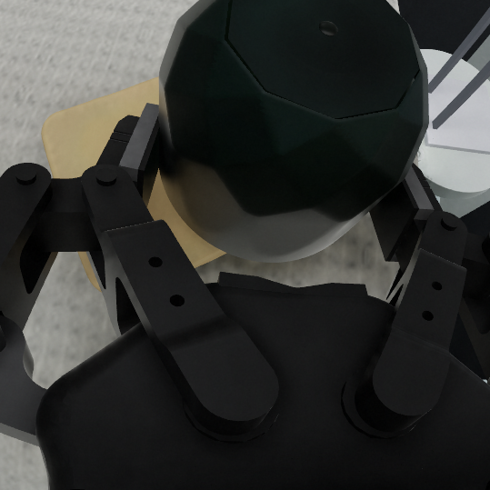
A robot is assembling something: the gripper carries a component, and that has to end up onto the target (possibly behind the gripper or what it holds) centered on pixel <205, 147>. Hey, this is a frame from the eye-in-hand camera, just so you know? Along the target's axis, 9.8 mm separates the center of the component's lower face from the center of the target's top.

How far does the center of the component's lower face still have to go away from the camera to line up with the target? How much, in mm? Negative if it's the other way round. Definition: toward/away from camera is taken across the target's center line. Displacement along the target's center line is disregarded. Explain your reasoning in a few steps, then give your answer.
Leading end at [268, 154], target at [205, 147]
Gap along the axis ≈ 9.8 mm
Pushed straight on, it lands at [263, 165]
Its miss has a component of 0.1 px towards the camera
Scale that way ≈ 2.44 px/mm
Offset = 0.1 / 2.44 = 0.0 mm
Answer: 0.0

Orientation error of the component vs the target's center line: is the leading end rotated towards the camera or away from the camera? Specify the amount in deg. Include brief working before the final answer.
Leading end at [268, 154]
50 mm back along its center line: [307, 70]
If it were straight, that would be at [307, 73]
The difference has a component of 1.8 px away from the camera
At about 3.1 px/mm, that's 1.8 / 3.1 = 0.6 mm
Its tail end leans asin(0.6 / 50) = 1° that way, so its leading end points towards the camera
Answer: towards, 1°

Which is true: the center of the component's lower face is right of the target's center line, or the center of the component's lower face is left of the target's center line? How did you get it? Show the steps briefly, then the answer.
Leading end at [268, 154], target at [205, 147]
Gap along the axis ≈ 9.8 mm
Pushed straight on, it lands at [263, 165]
Its miss has a component of 60.7 px right
Scale that way ≈ 2.71 px/mm
Offset = 60.7 / 2.71 = 22.4 mm
Answer: right
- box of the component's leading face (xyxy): [158, 67, 368, 262]
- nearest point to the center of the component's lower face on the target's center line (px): [207, 135]
